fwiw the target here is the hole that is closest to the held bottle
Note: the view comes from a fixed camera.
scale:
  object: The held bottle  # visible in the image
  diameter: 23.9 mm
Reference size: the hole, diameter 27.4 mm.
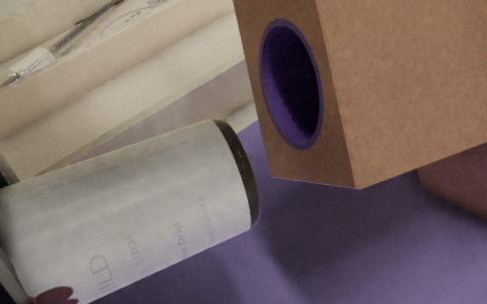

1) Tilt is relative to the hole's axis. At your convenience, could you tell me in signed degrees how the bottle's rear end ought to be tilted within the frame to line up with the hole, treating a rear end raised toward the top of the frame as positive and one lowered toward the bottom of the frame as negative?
+5°
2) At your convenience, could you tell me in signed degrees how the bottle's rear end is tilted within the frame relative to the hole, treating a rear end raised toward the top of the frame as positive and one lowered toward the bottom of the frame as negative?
-5°
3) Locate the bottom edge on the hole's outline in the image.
(302,143)
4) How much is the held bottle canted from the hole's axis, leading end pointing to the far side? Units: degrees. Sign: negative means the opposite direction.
-6
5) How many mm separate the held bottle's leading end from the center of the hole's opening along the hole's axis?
15.7 mm
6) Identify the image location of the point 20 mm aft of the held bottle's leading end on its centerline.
(140,208)
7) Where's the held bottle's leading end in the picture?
(240,169)
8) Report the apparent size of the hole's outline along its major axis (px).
120
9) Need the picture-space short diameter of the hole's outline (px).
53
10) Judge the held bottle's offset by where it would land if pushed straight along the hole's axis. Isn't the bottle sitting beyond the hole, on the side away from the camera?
No
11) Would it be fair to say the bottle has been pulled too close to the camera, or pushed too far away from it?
pulled
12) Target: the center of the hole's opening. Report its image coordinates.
(287,85)
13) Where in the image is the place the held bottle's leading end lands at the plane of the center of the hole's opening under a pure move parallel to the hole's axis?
(305,149)
